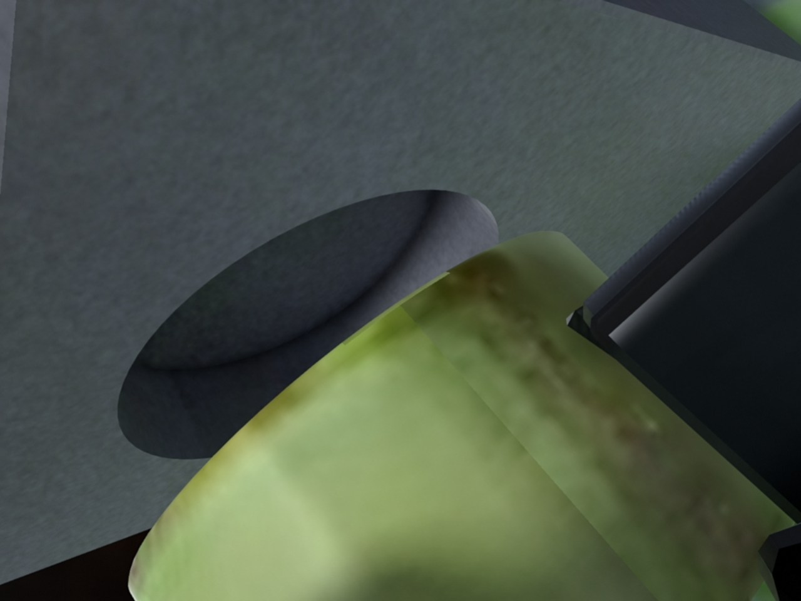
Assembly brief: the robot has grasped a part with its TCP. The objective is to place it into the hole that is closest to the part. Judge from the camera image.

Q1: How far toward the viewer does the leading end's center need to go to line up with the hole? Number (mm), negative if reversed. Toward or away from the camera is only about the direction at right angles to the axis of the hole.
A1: -23.2
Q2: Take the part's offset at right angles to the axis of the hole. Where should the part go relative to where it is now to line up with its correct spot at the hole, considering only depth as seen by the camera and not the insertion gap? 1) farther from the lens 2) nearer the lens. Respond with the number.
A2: 1
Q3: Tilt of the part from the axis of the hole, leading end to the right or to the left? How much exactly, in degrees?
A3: 8° left
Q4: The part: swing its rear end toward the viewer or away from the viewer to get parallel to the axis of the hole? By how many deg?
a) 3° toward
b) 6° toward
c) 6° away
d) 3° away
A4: b
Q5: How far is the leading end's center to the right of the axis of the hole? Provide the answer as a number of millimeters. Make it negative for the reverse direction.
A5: -0.2
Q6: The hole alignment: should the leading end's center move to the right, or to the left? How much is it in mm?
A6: 0.2 mm right
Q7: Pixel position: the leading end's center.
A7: (372, 417)
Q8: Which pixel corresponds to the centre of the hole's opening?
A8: (328, 342)
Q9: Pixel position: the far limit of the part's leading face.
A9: (389, 450)
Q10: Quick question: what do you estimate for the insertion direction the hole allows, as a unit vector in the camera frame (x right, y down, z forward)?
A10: [-0.51, -0.75, 0.41]
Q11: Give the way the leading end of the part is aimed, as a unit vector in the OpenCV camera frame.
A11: [-0.63, -0.72, 0.30]
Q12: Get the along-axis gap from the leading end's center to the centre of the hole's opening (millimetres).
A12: 26.1
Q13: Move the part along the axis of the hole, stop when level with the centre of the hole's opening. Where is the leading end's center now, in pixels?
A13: (300, 296)
